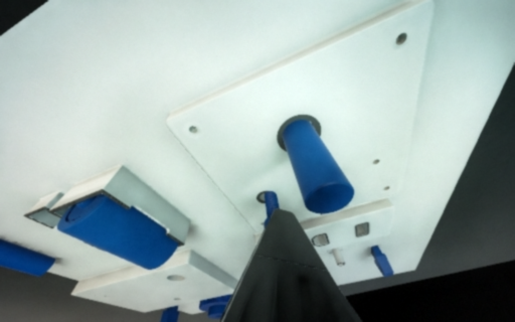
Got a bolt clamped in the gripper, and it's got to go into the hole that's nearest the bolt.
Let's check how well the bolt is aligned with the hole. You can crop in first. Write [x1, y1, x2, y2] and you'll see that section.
[230, 140, 340, 250]
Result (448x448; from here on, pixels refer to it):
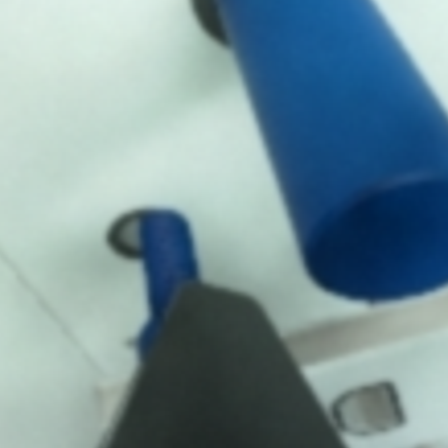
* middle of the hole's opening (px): (146, 235)
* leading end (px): (164, 226)
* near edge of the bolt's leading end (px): (161, 208)
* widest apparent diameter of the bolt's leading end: 51 px
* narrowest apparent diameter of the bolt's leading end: 35 px
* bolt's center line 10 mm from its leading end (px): (172, 276)
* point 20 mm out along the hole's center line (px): (162, 346)
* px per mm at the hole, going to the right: 6.2
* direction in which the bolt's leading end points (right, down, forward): [-0.06, -0.58, 0.81]
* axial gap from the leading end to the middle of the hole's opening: 0.7 mm
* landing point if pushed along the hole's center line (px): (163, 223)
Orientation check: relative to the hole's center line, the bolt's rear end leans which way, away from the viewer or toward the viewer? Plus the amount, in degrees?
toward, 3°
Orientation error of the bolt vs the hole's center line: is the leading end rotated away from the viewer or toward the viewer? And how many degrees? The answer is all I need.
away, 3°
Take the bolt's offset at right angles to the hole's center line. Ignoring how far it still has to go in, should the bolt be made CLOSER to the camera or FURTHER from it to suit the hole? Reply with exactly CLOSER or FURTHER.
FURTHER
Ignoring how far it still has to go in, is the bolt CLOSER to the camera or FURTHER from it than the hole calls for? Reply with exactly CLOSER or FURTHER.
CLOSER
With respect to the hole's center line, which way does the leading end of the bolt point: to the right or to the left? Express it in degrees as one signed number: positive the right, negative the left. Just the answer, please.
0
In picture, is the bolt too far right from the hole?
Yes
